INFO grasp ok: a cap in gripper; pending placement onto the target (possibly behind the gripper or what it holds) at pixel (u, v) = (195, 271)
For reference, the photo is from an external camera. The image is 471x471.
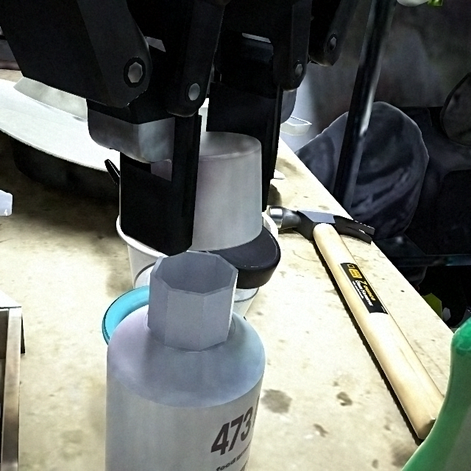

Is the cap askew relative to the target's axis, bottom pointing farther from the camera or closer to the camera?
closer
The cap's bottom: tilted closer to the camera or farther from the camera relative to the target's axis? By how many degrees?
6.1° closer
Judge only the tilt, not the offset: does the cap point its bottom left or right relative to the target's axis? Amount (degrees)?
7.8° right
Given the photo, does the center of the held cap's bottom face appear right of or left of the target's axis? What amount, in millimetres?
1.9 mm right
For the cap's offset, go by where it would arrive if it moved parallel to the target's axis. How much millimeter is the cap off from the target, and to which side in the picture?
1.9 mm to the right
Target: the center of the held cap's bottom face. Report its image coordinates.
(206, 229)
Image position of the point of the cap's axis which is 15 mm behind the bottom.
(203, 179)
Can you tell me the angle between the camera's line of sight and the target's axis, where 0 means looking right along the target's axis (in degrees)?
58.9
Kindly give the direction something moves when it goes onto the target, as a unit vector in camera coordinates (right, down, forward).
[-0.11, 0.88, 0.46]
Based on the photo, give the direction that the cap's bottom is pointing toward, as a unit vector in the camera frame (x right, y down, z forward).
[0.02, 0.93, 0.36]
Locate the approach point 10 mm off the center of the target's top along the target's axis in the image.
(198, 242)
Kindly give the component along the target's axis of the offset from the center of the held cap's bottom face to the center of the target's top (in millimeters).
14.9
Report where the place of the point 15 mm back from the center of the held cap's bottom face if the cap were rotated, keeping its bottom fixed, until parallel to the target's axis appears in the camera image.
(211, 182)
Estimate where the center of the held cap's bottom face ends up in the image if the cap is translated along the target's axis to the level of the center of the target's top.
(201, 273)
